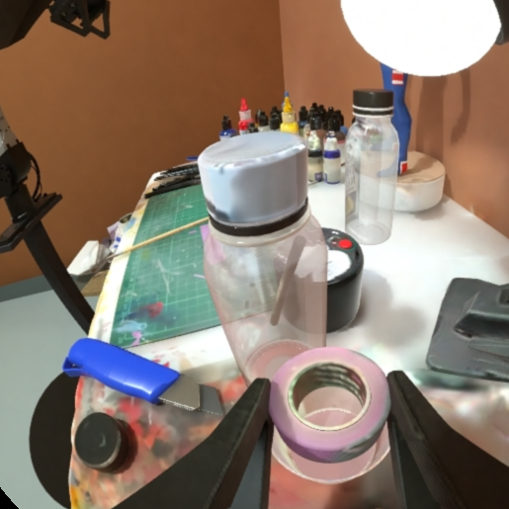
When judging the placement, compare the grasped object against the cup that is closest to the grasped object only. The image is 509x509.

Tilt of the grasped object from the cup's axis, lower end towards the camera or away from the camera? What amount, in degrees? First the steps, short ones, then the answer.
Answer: If it were straight, the grasped object would be seen about 19° from end-on
It's seen about 24° from end-on
Its upper end leans 24 - 19 = 5° away from the camera, so its lower end points towards the camera
Final answer: 5° towards

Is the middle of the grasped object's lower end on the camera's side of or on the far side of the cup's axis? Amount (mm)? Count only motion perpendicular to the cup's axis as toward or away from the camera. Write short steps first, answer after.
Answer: Lower end at (330, 413), cup at (330, 418)
Gap along the axis ≈ 5.6 mm
Pushed straight in, it lands at (330, 417)
Its miss has a component of 0.8 px away from the camera
Scale that way ≈ 2.21 px/mm
Offset = 0.8 / 2.21 = 0.4 mm
Final answer: 0.4 mm to the far side

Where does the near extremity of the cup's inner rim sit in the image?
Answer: (332, 480)

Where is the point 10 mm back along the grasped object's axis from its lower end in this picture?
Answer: (329, 402)

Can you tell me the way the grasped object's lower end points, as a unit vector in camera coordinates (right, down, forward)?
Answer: [0.05, 0.87, 0.49]

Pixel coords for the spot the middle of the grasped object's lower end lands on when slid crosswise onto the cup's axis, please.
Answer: (329, 414)

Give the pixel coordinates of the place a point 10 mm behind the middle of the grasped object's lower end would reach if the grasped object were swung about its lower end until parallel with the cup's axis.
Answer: (330, 404)

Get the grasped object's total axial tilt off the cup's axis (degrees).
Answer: 5
